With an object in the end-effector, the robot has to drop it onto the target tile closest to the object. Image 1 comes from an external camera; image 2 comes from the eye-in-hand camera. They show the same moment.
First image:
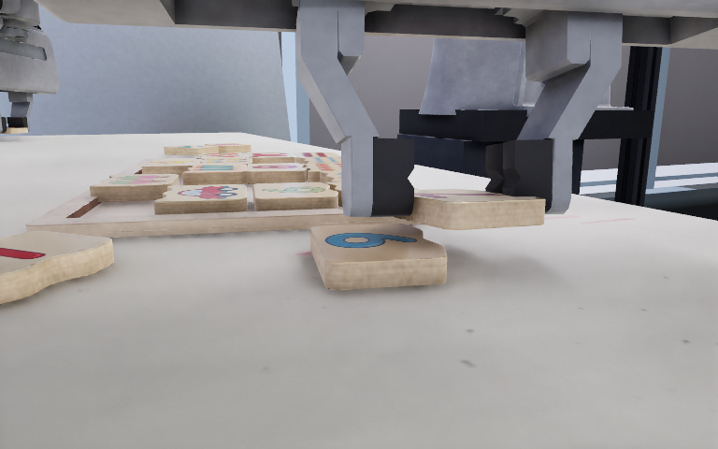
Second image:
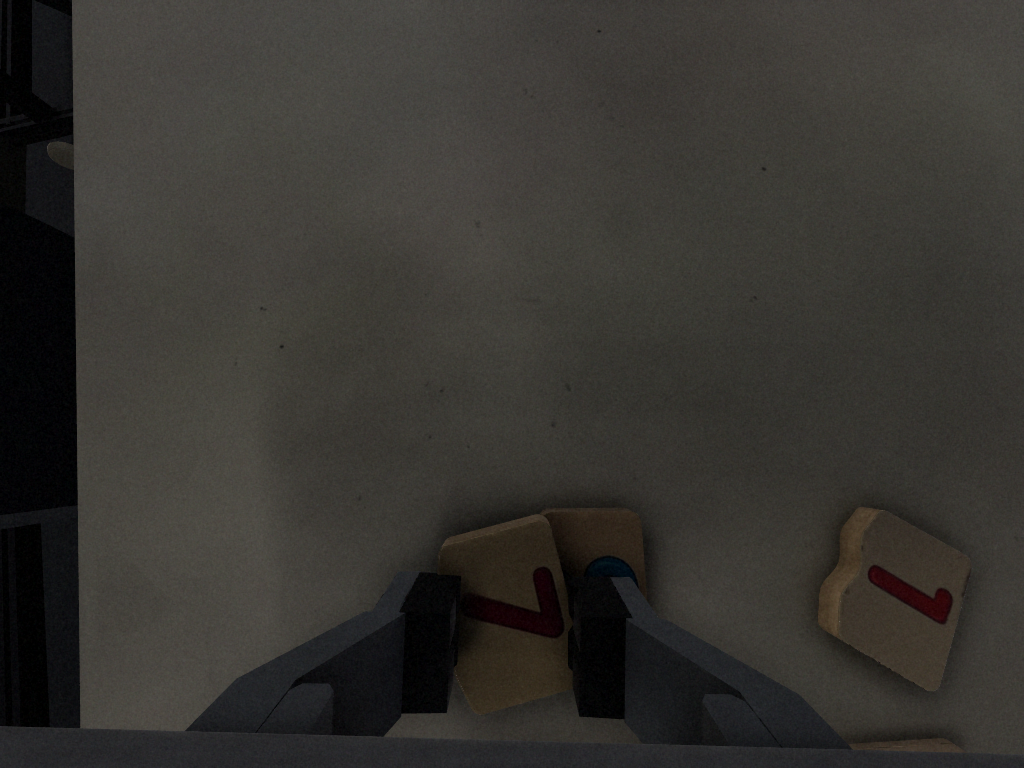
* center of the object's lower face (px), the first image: [457, 218]
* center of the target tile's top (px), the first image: [375, 239]
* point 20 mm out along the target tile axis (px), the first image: [375, 155]
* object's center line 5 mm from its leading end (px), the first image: [458, 197]
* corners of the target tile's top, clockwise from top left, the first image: [308, 226], [411, 222], [458, 257], [325, 263]
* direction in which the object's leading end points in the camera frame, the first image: [-0.01, 0.99, 0.13]
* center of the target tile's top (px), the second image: [591, 586]
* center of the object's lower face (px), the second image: [508, 601]
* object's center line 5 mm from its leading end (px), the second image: [507, 613]
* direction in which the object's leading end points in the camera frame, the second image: [0.00, 0.12, 0.99]
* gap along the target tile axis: 4 mm
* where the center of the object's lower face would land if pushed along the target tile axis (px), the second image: [507, 594]
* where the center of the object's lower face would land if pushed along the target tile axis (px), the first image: [457, 234]
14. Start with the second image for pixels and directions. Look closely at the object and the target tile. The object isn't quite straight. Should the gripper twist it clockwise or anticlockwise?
clockwise
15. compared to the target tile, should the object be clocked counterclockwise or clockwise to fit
clockwise
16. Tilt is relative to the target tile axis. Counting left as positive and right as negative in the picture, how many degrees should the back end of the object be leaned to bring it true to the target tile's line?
-2.4°
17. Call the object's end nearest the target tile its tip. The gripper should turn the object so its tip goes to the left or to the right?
So the tip goes to the left.
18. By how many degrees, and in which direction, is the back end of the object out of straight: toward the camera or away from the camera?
3.8°, away from the camera
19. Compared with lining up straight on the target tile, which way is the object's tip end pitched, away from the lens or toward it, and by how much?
Toward the lens, 3.8°
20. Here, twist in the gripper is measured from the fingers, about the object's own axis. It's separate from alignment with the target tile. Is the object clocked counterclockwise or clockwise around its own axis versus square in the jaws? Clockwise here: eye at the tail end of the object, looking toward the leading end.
counterclockwise
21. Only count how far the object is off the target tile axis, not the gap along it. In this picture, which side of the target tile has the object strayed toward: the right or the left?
It has strayed toward the left.
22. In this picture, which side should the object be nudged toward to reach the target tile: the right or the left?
It should be nudged toward the right.
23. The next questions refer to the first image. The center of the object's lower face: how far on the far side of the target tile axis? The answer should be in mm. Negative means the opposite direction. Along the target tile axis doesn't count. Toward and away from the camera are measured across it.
8
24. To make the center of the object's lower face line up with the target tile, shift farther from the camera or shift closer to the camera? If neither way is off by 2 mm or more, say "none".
closer
